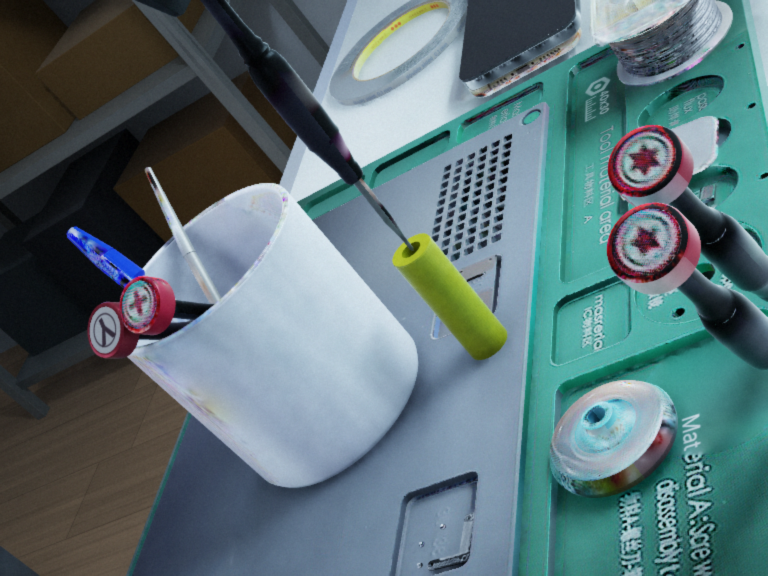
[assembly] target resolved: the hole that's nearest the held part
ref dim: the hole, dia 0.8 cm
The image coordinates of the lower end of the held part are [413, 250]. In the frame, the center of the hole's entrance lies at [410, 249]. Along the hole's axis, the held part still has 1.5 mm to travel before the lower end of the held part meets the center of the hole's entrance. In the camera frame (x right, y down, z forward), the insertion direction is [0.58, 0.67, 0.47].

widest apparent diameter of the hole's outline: 23 px
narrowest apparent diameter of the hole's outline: 10 px
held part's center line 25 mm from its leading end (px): [372, 198]
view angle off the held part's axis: 64°
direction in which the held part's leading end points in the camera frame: [0.57, 0.69, 0.44]
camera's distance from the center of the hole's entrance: 39.7 cm
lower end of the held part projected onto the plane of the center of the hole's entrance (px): [415, 253]
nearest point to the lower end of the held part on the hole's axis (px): [408, 246]
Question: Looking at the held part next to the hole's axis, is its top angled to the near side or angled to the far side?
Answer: far side
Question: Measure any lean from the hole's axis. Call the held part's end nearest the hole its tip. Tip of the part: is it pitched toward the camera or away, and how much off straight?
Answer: Toward, 2°
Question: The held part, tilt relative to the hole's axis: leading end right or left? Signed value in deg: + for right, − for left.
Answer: -1
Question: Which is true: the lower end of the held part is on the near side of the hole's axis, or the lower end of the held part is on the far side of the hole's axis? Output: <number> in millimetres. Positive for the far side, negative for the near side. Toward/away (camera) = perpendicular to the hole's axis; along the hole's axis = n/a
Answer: -5
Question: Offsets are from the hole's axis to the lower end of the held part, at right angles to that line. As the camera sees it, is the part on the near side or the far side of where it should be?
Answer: the near side
